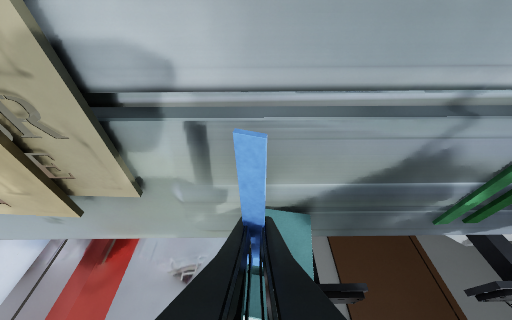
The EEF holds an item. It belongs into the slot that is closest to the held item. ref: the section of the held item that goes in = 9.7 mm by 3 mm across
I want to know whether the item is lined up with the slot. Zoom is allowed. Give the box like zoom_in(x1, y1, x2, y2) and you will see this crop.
zoom_in(220, 220, 320, 320)
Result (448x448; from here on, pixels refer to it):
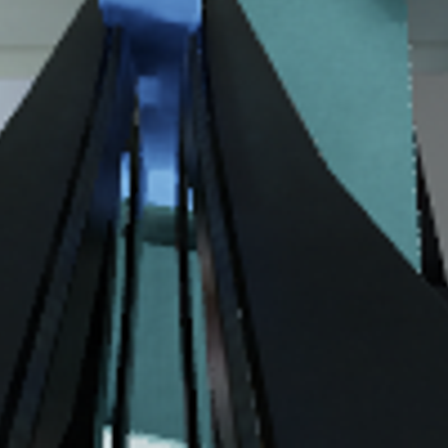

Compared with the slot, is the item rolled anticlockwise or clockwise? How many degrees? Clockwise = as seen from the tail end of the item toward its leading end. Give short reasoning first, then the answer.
Across its leading end, its midline runs from [124, 187] to [194, 198]
Matched to the slot, that would run from [124, 187] to [194, 198]
So it's rolled about 0°
Final answer: 0°

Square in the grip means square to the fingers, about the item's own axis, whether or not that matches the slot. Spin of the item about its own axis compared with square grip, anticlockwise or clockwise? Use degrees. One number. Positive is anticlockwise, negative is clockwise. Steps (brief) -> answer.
Across its leading end, its midline runs from [124, 187] to [194, 198]
Square in the fingers, that would run from [123, 193] to [195, 193]
So it's rolled about 9° clockwise
Final answer: -9

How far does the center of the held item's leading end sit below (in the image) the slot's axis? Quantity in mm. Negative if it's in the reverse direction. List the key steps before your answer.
Leading end at [159, 193], slot at [162, 229]
Gap along the axis ≈ 5.9 mm
Pushed straight in, it lands at [159, 206]
Its miss has a component of 23.0 px toward the top of the picture
Scale that way ≈ 8.31 px/mm
Offset = 23.0 / 8.31 = 2.8 mm
Final answer: -2.8

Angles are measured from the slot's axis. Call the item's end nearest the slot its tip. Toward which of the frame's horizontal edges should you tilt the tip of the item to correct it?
Toward the top edge

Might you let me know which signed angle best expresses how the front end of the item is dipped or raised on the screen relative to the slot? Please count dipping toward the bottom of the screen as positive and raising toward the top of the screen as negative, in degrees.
+7°
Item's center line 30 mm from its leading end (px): [156, 68]
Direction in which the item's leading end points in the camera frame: [0.01, 0.79, 0.61]
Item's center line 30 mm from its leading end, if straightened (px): [158, 102]
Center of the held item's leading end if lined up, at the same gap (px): [162, 216]
